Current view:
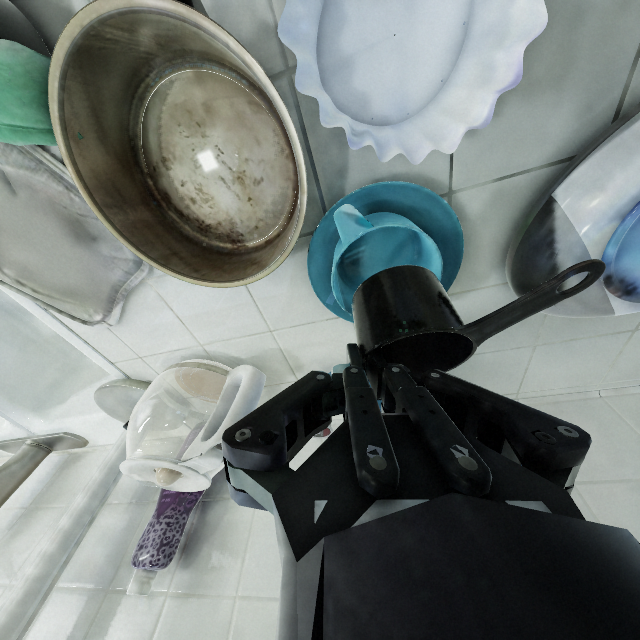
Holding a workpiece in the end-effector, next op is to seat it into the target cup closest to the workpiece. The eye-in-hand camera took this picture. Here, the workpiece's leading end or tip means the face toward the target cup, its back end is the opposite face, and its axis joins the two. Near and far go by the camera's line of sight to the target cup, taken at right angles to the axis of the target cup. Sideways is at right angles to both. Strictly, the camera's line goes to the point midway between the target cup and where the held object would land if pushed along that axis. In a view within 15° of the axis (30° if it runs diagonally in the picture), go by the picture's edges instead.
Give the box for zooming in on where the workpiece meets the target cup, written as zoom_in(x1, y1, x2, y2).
zoom_in(270, 150, 500, 380)
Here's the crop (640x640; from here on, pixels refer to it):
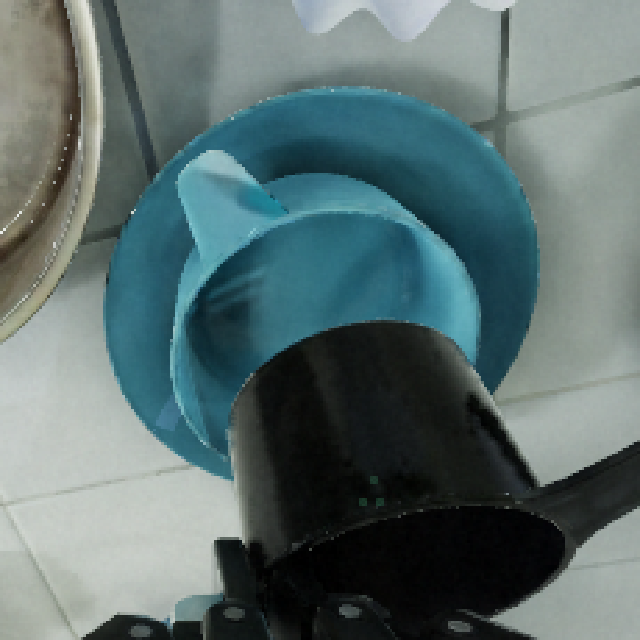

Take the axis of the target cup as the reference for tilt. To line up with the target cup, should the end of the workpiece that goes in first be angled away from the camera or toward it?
away

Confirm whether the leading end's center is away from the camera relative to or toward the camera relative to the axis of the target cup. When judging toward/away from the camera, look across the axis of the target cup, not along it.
Away

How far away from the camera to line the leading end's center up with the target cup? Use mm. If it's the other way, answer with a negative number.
-7.4

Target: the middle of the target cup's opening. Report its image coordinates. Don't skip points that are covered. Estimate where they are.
[321, 363]

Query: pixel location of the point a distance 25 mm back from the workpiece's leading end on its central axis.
[365, 472]

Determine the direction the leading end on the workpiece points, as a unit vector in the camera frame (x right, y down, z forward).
[-0.07, -0.80, 0.59]

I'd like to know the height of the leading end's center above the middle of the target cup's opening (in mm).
14.8 mm

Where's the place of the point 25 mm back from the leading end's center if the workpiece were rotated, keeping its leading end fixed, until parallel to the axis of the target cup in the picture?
[360, 456]

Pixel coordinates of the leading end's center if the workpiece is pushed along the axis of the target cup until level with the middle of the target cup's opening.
[333, 380]
